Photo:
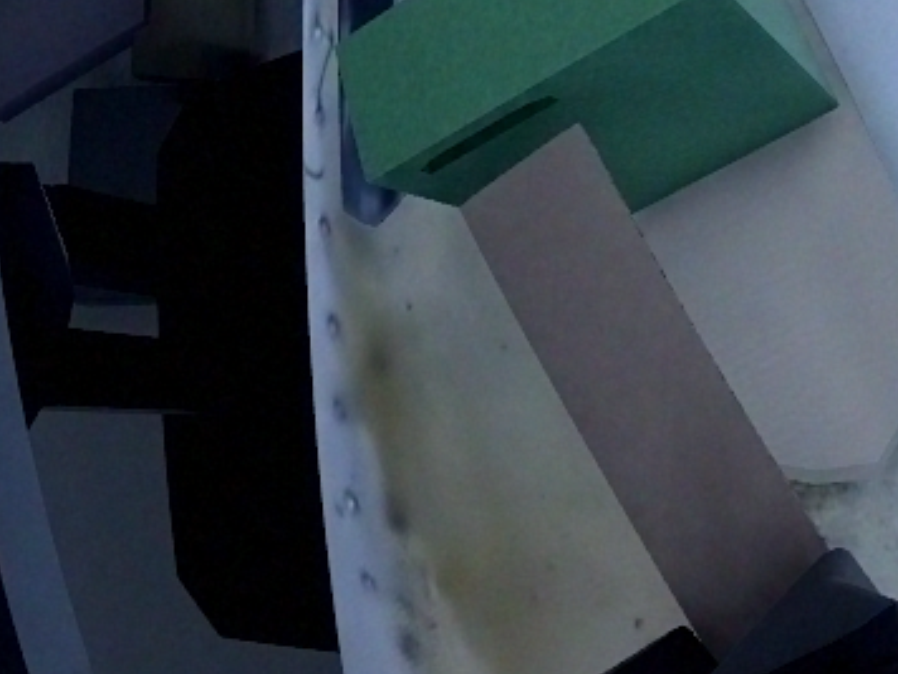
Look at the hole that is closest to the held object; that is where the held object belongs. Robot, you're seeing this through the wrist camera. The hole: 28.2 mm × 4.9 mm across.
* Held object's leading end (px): (517, 166)
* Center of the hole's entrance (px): (485, 135)
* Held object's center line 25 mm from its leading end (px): (590, 302)
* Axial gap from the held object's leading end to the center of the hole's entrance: 10 mm
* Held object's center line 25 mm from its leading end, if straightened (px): (566, 311)
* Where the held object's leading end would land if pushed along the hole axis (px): (500, 113)
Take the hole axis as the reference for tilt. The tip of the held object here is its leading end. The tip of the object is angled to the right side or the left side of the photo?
It is angled to the left side.
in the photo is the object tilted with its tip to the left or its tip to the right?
left
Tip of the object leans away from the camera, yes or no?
No
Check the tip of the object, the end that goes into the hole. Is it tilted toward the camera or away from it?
Toward the camera
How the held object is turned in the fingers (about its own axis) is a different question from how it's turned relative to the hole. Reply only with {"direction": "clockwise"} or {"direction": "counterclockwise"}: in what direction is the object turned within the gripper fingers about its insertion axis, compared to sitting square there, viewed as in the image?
{"direction": "counterclockwise"}
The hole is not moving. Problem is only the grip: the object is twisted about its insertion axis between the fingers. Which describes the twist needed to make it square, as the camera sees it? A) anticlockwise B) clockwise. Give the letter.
B
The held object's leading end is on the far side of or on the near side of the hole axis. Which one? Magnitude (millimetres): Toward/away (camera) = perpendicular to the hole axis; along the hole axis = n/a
6 mm to the near side
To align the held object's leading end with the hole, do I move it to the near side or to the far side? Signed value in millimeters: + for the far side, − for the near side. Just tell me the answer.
6
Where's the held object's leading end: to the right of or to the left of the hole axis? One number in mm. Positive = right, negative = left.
4
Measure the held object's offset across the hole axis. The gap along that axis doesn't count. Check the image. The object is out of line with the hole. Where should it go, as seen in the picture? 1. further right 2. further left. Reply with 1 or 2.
2
